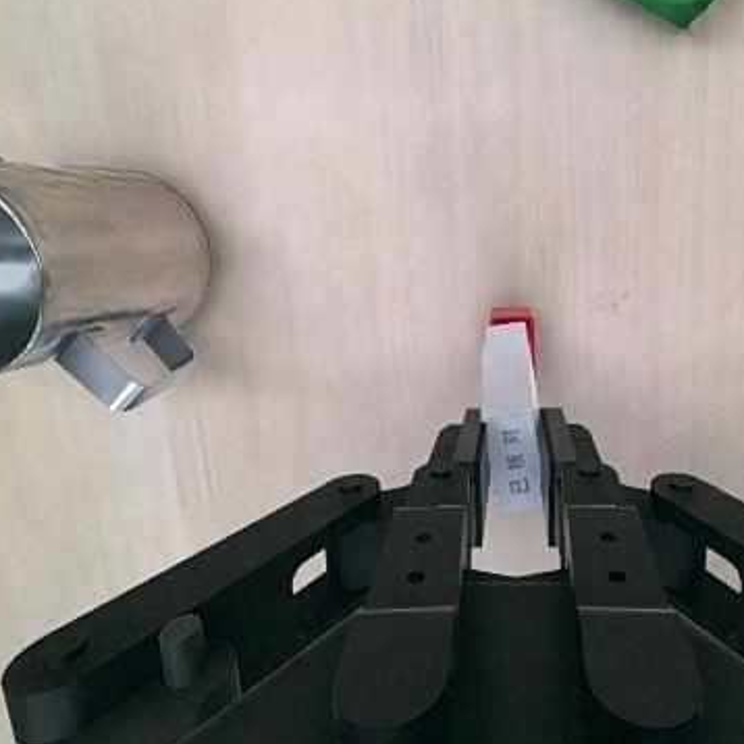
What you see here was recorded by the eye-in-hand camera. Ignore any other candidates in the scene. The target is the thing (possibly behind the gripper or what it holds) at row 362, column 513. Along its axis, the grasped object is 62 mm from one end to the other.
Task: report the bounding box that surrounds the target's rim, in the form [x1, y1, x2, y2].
[492, 318, 533, 404]

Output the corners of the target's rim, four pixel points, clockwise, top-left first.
(492, 319), (532, 318), (533, 403), (494, 404)

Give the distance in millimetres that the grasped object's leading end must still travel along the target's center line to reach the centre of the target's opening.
Can't tell exactly from this far: probably 0 to 12 mm. A closer look would settle it.

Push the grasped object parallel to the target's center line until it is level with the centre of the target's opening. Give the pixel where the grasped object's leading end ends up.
(512, 361)

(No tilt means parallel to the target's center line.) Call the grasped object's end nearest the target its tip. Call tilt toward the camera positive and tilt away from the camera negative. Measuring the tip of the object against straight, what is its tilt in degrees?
+11.0°

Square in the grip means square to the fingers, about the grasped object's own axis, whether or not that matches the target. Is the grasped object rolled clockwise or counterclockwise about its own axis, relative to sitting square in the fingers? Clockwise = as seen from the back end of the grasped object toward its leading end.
Counterclockwise

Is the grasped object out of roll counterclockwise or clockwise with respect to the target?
Counterclockwise
